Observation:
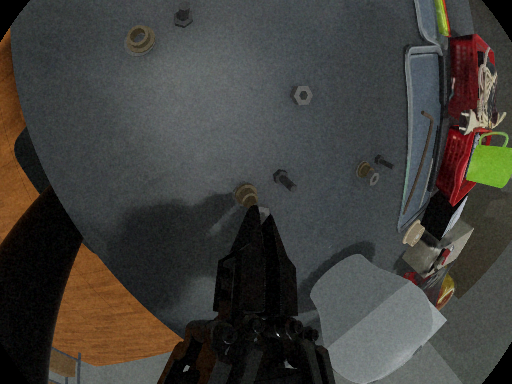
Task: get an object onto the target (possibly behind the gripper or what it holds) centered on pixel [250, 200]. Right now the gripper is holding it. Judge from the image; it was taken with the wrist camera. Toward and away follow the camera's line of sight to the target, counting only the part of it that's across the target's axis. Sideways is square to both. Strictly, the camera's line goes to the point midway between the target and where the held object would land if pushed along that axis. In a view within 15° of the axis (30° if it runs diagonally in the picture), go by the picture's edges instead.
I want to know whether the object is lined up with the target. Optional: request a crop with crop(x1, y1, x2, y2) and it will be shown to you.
crop(200, 170, 300, 270)
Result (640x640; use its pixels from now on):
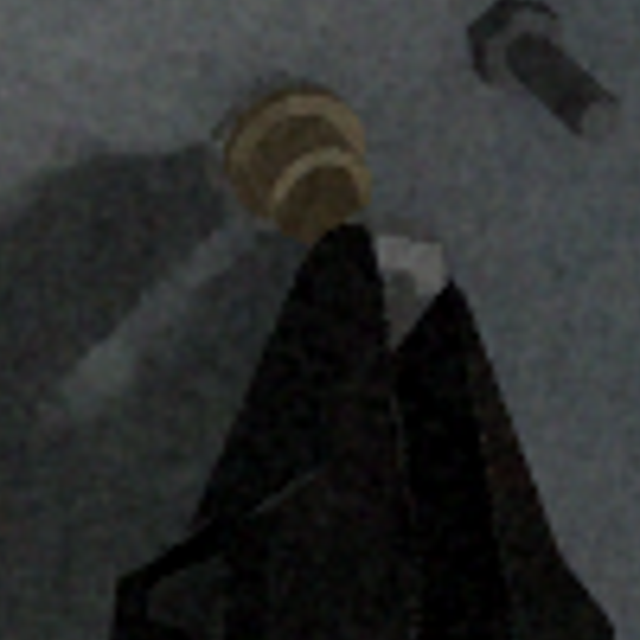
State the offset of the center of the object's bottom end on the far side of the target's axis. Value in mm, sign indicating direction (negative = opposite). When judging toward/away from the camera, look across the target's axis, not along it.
7.7
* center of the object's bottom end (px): [370, 266]
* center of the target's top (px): [322, 196]
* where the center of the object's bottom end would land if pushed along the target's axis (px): [359, 250]
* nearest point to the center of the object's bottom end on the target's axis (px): [332, 212]
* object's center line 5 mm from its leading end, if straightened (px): [389, 296]
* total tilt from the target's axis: 4°
